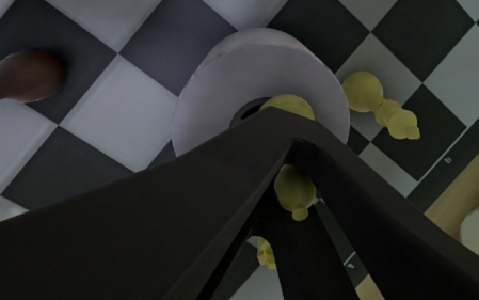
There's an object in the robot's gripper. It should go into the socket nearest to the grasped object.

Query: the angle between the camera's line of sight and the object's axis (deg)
31°
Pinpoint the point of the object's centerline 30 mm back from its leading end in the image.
(293, 207)
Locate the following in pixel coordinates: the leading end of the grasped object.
(284, 119)
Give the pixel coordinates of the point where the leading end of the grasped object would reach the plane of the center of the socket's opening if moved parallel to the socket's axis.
(283, 117)
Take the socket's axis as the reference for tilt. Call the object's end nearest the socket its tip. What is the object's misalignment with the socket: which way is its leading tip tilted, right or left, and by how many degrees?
Right, 5 degrees
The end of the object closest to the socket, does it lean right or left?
It leans right.
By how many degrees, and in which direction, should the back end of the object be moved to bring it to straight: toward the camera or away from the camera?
5°, toward the camera
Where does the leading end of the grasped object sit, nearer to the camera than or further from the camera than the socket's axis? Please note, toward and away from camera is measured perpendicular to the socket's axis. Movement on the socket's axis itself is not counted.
Nearer
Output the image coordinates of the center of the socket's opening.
(265, 130)
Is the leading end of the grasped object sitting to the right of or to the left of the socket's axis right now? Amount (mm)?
Right, 6 mm
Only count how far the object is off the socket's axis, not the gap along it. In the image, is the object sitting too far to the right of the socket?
Yes
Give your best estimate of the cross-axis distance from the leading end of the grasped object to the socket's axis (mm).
7 mm
